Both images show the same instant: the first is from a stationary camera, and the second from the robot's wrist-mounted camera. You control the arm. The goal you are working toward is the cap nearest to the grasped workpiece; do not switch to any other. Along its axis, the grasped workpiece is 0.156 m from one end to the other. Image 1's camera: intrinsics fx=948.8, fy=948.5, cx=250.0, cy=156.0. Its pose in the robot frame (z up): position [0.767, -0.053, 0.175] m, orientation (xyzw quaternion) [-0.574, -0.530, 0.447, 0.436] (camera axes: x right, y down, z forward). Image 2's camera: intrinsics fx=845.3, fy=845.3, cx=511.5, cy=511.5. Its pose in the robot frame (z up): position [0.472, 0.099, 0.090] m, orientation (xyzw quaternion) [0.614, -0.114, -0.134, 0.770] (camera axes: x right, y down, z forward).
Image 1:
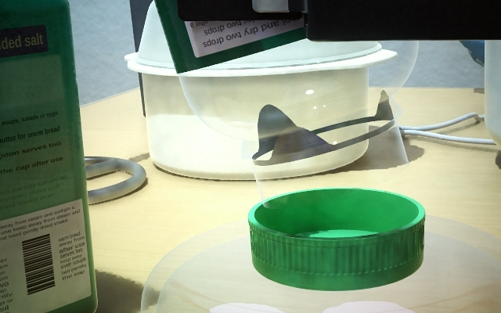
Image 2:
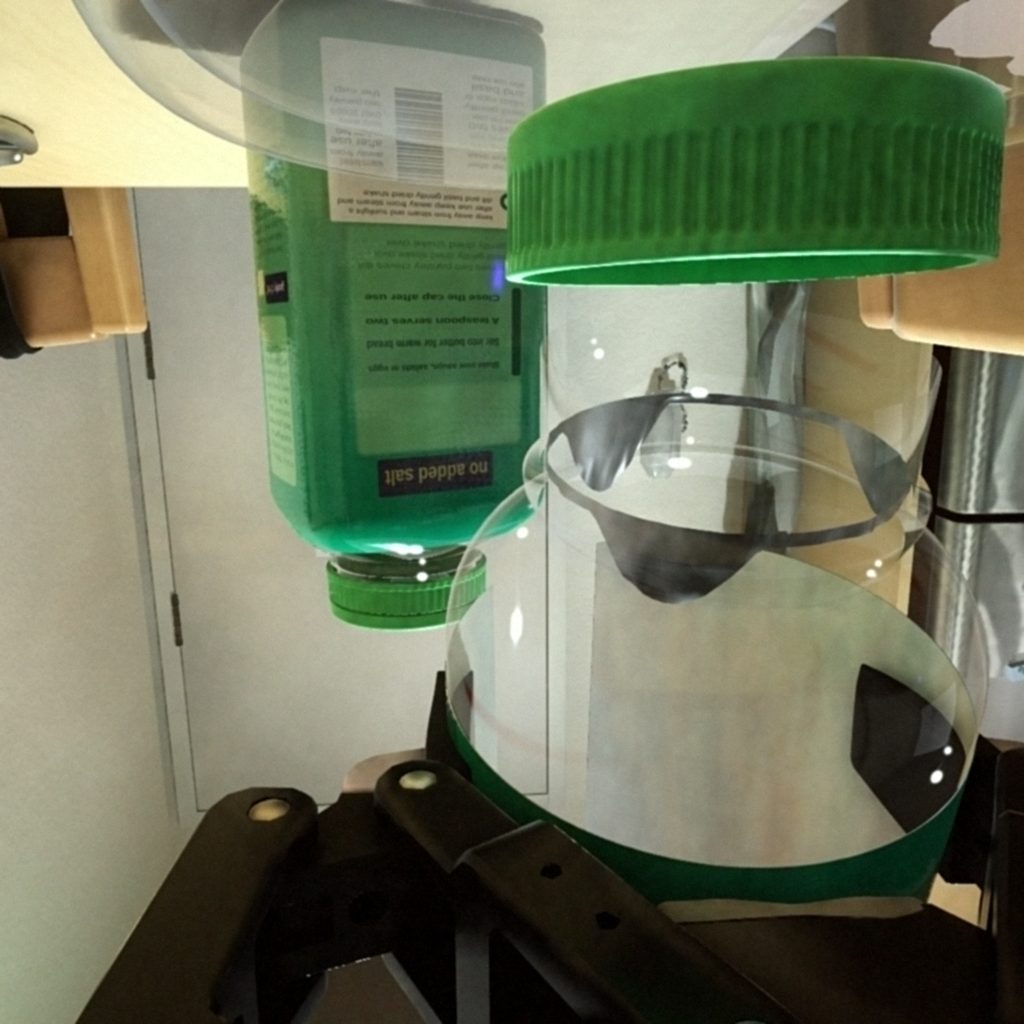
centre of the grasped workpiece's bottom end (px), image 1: (335, 183)
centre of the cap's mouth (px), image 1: (335, 212)
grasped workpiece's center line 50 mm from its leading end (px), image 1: (293, 39)
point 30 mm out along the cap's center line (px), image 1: (332, 125)
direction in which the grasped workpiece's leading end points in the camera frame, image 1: [0.29, 0.95, 0.13]
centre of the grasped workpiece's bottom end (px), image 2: (731, 348)
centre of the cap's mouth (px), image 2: (734, 269)
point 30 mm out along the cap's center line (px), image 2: (724, 496)
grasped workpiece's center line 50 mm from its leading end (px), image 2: (697, 656)
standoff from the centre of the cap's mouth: 10.1 mm
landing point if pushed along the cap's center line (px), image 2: (735, 269)
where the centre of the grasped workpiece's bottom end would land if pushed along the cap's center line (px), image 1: (336, 212)

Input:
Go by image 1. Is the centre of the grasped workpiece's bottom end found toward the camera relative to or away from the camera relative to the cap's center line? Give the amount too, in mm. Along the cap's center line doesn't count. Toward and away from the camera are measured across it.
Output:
toward, 0.1 mm

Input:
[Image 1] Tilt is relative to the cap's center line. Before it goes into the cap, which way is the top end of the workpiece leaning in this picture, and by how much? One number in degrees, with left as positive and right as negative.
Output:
14°

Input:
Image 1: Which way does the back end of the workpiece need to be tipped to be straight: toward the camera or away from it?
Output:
The back end needs to be tipped toward the camera.

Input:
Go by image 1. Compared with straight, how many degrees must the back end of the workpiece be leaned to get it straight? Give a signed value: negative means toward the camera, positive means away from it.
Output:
-4°

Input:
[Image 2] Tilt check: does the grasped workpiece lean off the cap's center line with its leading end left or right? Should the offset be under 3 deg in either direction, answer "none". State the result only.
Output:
right
